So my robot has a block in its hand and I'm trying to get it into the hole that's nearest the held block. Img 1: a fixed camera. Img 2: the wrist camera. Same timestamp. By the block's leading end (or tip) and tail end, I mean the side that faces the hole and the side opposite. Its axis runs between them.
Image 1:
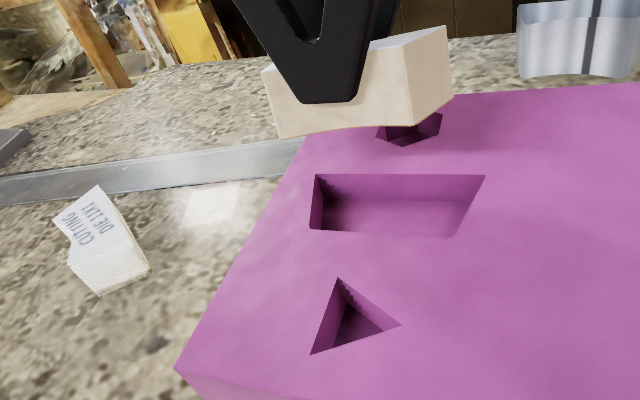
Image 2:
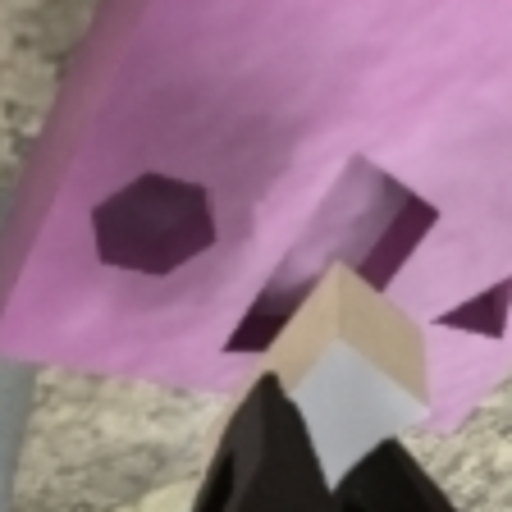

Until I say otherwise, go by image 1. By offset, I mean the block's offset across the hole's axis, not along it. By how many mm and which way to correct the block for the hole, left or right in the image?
2.9 mm right

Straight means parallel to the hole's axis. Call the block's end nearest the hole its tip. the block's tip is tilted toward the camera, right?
yes

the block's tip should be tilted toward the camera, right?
no

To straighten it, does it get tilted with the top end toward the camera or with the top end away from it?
Top toward

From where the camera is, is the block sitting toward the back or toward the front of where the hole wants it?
back

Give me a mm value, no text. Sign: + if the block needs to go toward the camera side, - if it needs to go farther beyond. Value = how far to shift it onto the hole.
9.2
